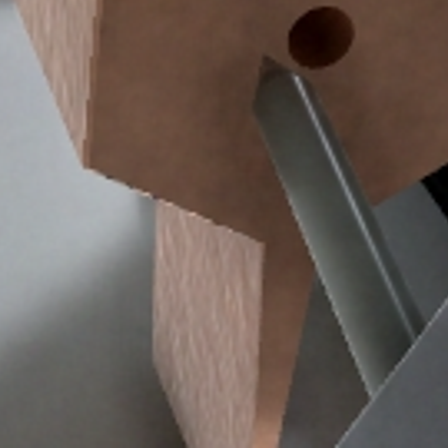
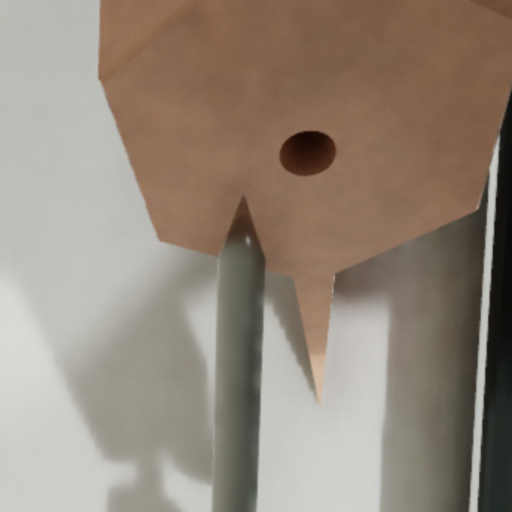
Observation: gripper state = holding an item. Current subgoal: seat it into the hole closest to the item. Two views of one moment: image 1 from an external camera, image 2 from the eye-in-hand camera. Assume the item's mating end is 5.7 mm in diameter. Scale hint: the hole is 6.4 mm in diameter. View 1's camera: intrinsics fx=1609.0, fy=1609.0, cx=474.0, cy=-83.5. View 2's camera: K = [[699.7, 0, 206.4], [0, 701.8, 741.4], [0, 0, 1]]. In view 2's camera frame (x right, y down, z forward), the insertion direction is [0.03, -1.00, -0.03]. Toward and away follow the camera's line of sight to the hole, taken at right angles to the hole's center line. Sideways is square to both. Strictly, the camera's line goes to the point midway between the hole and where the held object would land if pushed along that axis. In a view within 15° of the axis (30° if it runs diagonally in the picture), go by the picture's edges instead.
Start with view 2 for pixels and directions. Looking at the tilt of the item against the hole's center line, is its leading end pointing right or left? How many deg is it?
right, 1°
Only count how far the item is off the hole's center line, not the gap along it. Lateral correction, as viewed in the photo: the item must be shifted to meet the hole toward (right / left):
Right
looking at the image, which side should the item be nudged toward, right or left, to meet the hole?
right
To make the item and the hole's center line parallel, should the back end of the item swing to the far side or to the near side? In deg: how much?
near side, 9°
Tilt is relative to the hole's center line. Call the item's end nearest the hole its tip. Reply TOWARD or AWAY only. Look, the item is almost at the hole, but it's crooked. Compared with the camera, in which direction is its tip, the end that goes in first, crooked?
TOWARD
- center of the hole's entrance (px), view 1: (321, 37)
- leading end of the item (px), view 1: (263, 53)
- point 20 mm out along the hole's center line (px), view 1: (403, 148)
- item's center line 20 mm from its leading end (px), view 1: (329, 206)
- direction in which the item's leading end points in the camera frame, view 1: [-0.36, -0.53, 0.77]
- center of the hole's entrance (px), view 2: (307, 154)
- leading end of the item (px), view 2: (243, 192)
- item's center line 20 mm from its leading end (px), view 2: (237, 382)
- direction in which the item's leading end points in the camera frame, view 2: [0.03, -0.98, -0.19]
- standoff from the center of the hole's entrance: 0.4 cm
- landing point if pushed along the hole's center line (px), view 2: (245, 154)
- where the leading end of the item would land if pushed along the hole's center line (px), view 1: (248, 31)
